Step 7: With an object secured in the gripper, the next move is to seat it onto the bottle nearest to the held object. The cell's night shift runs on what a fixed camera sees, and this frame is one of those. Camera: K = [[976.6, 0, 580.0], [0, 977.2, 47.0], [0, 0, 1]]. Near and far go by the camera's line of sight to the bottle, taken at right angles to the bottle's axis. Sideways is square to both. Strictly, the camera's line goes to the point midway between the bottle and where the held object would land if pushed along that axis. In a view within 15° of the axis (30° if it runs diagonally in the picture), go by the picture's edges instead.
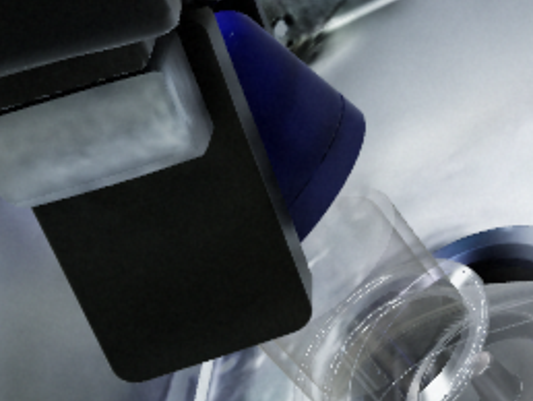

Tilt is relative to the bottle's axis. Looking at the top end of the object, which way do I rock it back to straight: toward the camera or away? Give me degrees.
Toward the camera, 10°

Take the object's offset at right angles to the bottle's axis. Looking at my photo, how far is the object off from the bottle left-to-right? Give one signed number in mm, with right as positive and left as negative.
+1 mm

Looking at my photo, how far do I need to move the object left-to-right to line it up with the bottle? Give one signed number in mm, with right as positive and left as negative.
-1 mm

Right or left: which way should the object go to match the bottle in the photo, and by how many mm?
Left, 1 mm

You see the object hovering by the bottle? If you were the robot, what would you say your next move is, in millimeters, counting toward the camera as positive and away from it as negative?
-2 mm

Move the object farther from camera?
Yes

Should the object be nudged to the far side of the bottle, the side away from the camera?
Yes

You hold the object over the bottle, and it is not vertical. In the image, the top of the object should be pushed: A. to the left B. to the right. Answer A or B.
B
